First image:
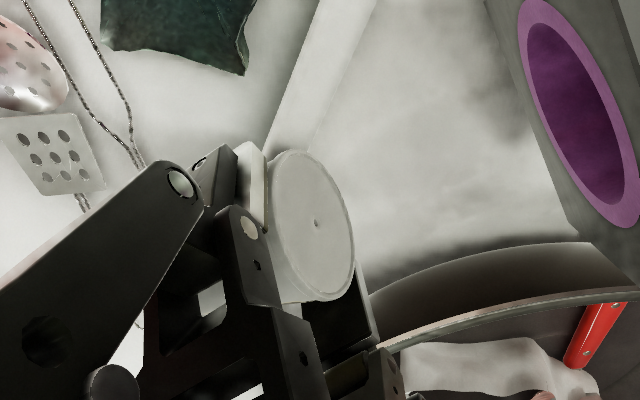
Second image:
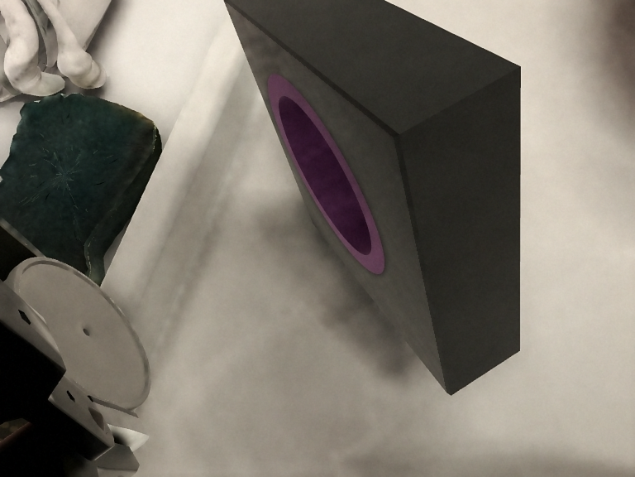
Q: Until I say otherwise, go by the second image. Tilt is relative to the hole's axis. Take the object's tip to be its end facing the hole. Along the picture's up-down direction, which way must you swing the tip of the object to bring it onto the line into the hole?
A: Downward

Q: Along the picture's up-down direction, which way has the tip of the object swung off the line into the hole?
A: Upward

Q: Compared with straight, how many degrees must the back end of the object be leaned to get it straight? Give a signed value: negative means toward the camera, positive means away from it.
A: -9°

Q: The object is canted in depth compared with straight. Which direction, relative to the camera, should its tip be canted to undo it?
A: Away from the camera

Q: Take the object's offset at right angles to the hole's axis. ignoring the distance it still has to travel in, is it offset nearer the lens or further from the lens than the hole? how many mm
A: further from the lens, 1.9 mm

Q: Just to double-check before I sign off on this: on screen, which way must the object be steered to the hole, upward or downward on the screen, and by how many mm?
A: Upward, 4.5 mm
